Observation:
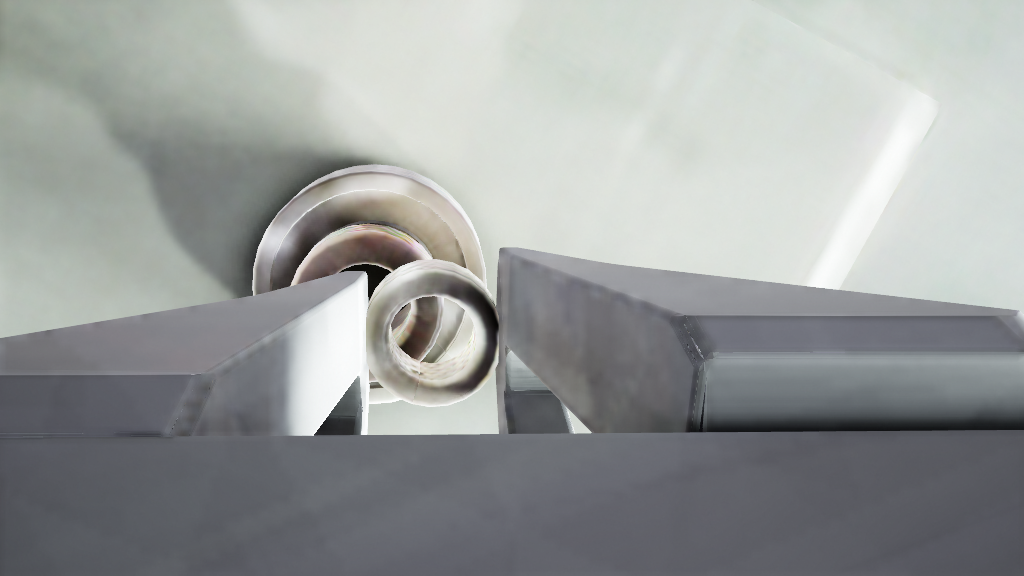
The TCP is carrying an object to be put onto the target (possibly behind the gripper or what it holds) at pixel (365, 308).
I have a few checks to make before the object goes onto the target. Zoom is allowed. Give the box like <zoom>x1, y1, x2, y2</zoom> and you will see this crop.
<zoom>170, 80, 590, 500</zoom>
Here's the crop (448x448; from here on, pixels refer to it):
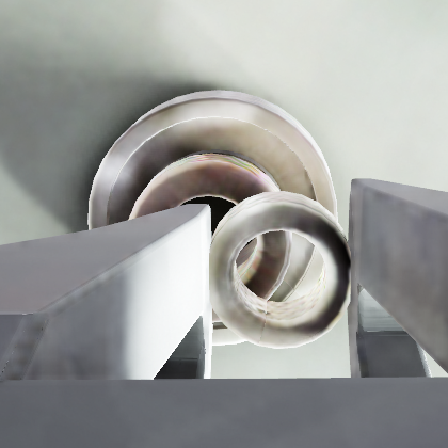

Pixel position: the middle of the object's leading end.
(279, 259)

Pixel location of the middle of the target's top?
(209, 244)

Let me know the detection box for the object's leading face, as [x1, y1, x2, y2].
[208, 189, 350, 327]

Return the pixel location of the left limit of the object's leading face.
(208, 260)

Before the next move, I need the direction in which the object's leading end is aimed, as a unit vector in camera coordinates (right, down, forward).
[-0.08, -0.19, 0.98]

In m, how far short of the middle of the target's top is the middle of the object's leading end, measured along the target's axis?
Can't tell exactly when looking along the axis: probably 0.0000 to 0.0070 m. A side view would settle it.

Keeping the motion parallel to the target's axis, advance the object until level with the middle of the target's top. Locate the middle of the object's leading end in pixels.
(279, 255)

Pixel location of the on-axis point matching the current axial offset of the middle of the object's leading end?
(207, 247)

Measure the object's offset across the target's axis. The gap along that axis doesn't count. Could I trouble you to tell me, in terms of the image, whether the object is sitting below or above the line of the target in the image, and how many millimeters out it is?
Below, 1.5 mm

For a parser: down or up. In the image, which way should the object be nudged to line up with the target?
up

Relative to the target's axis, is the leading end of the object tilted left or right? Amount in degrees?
1° left

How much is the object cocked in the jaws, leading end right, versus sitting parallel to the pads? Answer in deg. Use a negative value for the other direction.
0

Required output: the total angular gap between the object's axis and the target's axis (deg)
1
